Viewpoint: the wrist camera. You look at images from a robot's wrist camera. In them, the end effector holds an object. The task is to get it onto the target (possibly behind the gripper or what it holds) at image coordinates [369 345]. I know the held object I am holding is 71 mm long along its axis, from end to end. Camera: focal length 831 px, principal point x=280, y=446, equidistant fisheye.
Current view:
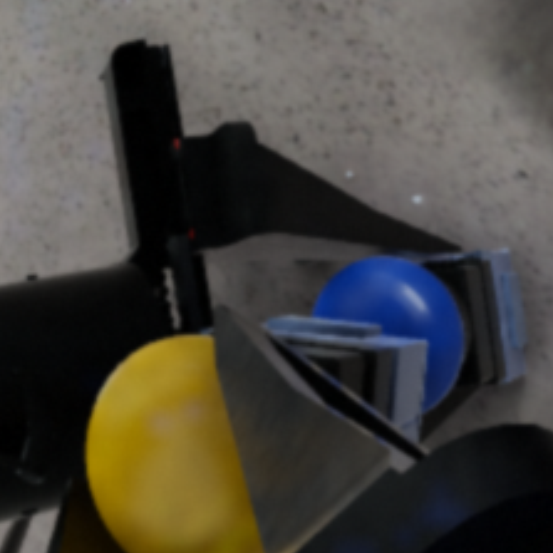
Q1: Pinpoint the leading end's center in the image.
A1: x=337, y=412
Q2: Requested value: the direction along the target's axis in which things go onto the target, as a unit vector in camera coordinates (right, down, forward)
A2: [0.52, -0.23, 0.82]
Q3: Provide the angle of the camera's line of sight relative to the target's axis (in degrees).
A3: 26°
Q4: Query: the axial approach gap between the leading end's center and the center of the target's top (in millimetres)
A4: 15.7 mm
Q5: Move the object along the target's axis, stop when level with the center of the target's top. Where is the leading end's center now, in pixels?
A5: x=367, y=399
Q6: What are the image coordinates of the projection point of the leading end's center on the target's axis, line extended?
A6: x=338, y=355
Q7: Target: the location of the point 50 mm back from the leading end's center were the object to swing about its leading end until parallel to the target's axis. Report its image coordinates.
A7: x=205, y=469
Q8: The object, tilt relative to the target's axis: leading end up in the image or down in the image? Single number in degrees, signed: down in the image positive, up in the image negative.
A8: 1
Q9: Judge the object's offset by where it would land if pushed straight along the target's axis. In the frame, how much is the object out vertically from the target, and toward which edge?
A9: 11.8 mm, toward the bottom edge
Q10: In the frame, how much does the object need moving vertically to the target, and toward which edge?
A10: 11.8 mm, toward the top edge
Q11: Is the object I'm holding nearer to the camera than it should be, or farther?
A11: It's farther than it should be.
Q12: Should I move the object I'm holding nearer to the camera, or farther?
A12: I should move it nearer.
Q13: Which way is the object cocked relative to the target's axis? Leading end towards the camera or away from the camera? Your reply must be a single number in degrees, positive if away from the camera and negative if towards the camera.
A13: 7
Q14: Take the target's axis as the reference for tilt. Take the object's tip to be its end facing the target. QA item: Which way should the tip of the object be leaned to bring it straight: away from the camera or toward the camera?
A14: The tip should be leaned 7° toward the camera.
